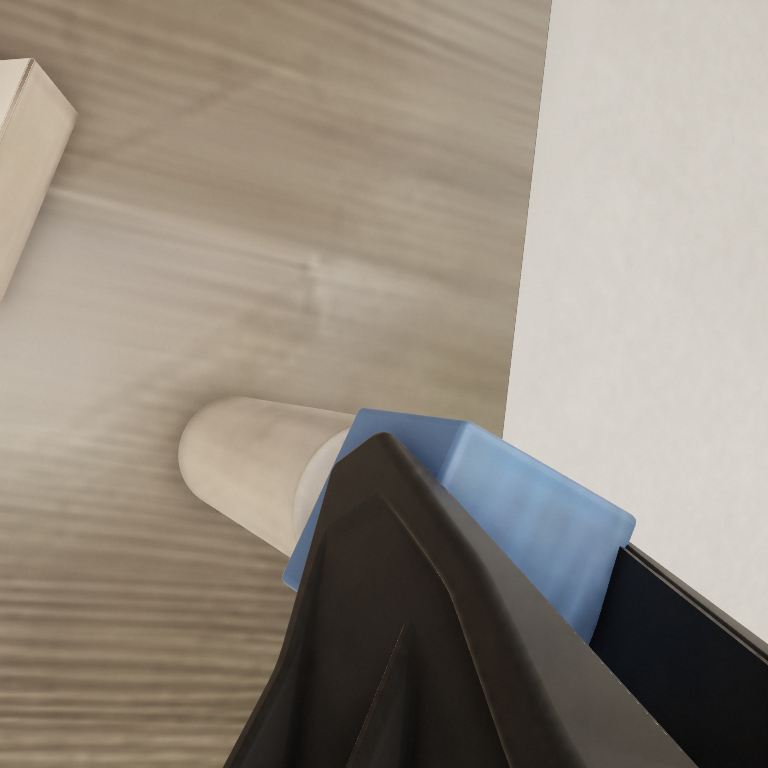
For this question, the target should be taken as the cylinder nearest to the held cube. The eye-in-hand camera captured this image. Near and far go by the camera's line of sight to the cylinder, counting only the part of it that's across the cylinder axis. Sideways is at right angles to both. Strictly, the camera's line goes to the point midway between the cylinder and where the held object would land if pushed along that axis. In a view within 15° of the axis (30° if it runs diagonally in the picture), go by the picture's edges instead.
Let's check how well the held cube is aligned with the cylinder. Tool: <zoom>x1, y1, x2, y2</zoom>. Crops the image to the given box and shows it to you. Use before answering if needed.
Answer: <zoom>170, 270, 580, 680</zoom>
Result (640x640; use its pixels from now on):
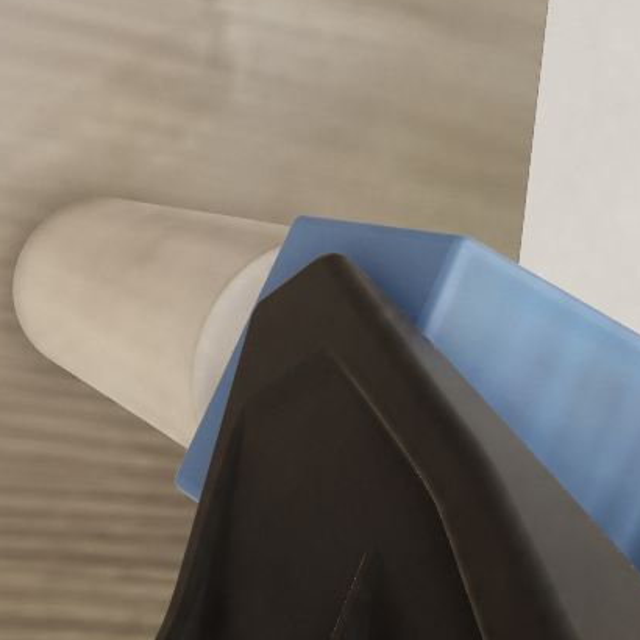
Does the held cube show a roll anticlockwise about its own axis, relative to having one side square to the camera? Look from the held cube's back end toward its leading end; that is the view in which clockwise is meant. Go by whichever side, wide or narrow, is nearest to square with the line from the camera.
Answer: No
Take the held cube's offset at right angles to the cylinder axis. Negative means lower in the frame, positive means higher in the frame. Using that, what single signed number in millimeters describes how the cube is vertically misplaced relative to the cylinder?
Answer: -2.0 mm
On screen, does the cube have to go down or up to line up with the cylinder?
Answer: Up
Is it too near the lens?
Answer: Yes
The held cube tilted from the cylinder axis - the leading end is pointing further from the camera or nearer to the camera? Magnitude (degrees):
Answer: 1° nearer
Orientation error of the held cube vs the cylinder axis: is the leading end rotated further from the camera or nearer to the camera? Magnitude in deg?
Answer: 1° nearer
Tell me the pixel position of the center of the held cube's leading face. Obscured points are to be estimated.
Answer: (361,406)
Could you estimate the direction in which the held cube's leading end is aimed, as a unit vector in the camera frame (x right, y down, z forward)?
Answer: [-0.45, -0.03, 0.89]
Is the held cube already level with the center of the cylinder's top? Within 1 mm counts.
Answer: No
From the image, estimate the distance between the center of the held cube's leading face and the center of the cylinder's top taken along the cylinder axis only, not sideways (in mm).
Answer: 17.6
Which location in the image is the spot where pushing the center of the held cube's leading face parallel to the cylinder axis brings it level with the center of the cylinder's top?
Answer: (287,375)
